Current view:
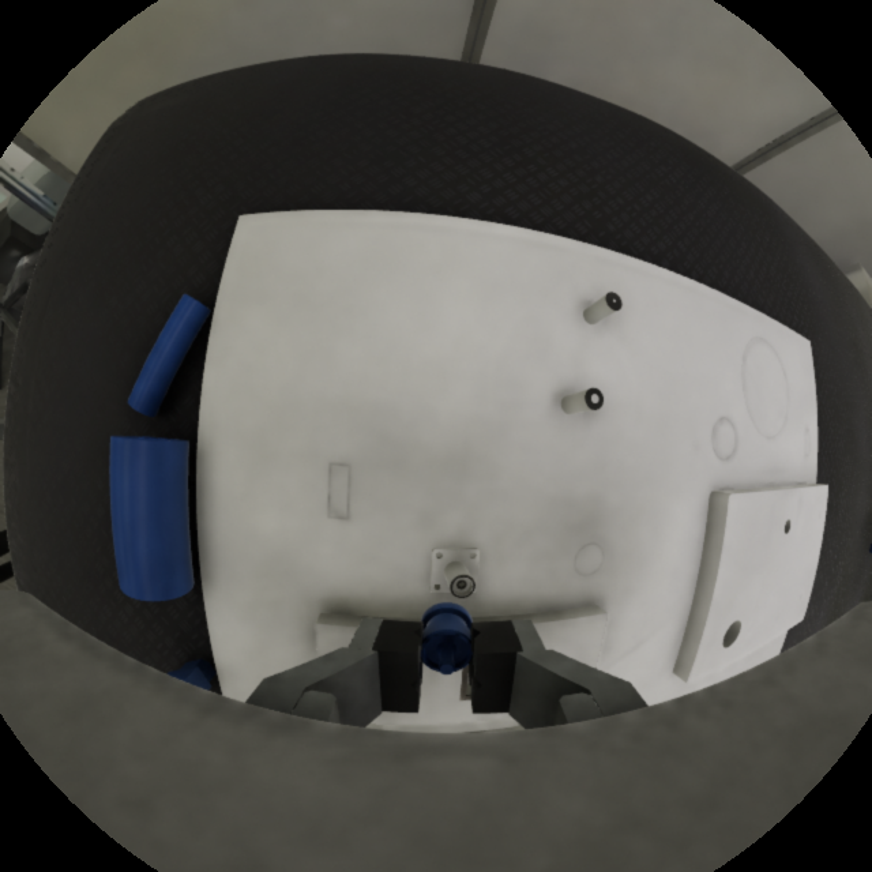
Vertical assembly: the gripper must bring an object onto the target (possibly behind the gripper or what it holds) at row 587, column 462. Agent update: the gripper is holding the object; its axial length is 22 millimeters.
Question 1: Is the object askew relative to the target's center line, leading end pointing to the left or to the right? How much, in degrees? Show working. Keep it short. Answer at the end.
Leading end at [446, 624]
20 mm back along its center line: [446, 664]
If it were straight, that would be at [458, 662]
The difference has a component of 11.8 px to the left
At about 4.35 px/mm, that's 11.8 / 4.35 = 2.7 mm
Its tail end leans asin(2.7 / 20) = 8° that way, so its leading end points to the right
Answer: 8° right

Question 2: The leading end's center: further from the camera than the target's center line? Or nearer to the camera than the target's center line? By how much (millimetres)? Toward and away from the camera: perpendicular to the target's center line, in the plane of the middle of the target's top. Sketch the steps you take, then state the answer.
Leading end at [446, 624], target at [462, 587]
Gap along the axis ≈ 17.2 mm
Pushed straight on, it lands at [438, 599]
Its miss has a component of 3.2 px further from the camera
Scale that way ≈ 2.72 px/mm
Offset = 3.2 / 2.72 = 1.2 mm
Answer: 1.2 mm further

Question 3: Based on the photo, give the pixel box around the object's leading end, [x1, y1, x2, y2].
[420, 601, 472, 644]

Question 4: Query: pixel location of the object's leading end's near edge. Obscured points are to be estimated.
[437, 602]

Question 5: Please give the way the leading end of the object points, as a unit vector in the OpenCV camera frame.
[0.03, 0.02, 1.00]

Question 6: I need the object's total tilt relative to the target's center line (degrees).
8
